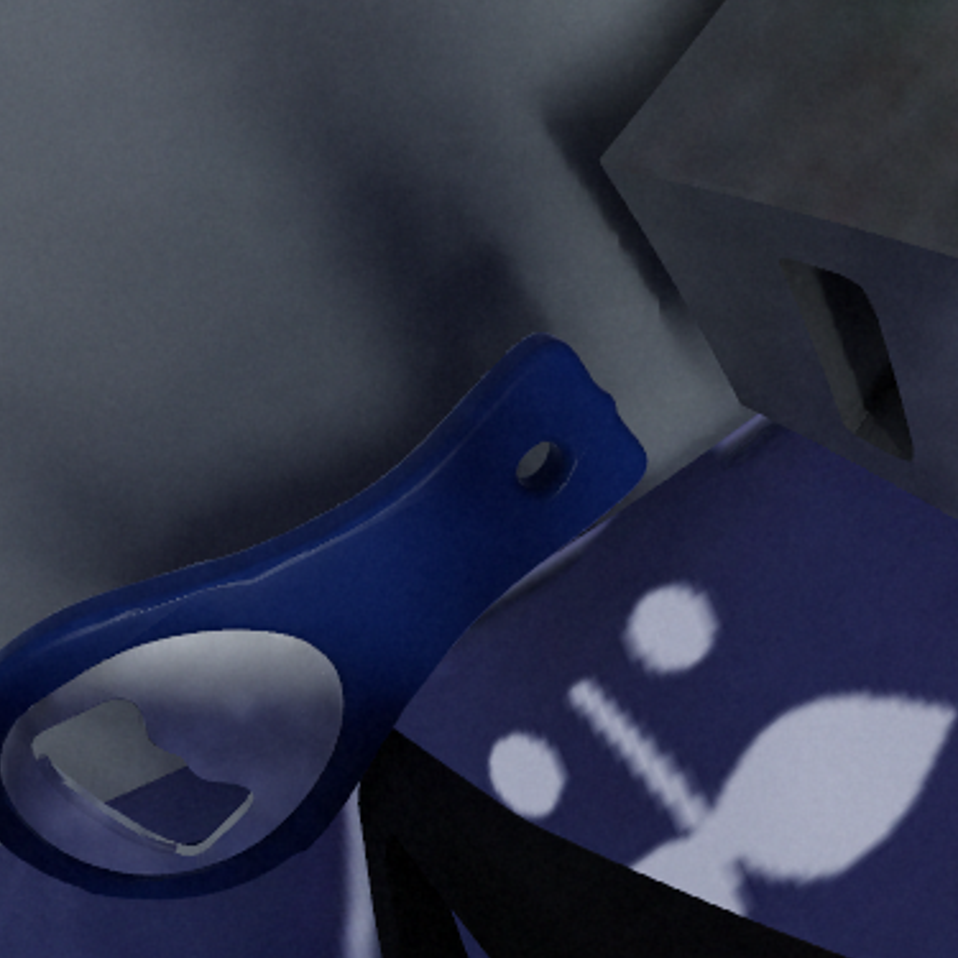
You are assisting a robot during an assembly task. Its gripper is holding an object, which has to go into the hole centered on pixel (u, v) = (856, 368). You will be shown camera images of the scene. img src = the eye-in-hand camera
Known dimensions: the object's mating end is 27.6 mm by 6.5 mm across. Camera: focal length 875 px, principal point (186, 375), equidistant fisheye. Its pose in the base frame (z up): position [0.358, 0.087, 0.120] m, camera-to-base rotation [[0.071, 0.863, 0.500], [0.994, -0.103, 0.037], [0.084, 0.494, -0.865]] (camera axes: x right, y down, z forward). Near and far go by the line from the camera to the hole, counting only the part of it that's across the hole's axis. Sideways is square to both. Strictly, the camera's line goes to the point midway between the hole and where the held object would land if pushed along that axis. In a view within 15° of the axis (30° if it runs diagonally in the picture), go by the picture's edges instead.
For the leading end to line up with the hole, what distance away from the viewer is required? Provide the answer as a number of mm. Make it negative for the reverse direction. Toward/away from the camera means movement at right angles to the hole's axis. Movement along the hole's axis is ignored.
-1.2
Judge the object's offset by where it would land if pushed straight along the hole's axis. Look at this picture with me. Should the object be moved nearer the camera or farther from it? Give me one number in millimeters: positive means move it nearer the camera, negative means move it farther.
+1.2 mm
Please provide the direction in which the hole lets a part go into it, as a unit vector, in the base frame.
[-0.63, 0.74, -0.24]
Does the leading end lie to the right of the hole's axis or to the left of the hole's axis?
Left
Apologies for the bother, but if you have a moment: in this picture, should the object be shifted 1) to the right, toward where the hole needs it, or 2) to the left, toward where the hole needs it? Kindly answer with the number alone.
1
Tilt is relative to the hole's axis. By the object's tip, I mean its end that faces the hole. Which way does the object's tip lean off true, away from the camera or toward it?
Toward
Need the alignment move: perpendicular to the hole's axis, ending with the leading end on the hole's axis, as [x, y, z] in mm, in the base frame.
[6.8, 11.3, 17.1]
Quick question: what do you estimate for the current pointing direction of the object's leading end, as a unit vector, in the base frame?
[-0.61, 0.78, -0.12]
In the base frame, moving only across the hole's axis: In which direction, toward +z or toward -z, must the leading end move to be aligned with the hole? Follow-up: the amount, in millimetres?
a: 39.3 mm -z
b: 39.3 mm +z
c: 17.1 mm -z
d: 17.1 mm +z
d
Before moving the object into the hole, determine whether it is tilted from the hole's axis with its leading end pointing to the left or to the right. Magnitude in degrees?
Right, 7°
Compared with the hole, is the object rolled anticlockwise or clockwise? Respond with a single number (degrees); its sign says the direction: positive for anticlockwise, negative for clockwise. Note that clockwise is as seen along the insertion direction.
11
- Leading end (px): (605, 391)
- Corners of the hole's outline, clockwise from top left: (774, 253), (866, 283), (918, 468), (846, 431)
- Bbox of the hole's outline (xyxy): [774, 253, 918, 468]
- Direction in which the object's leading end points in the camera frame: [0.72, -0.67, -0.17]
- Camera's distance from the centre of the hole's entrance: 10.7 cm
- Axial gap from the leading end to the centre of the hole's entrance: 21.4 mm
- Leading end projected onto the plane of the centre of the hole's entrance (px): (712, 255)
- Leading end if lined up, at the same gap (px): (750, 516)
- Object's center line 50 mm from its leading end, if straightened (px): (302, 715)
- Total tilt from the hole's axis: 7°
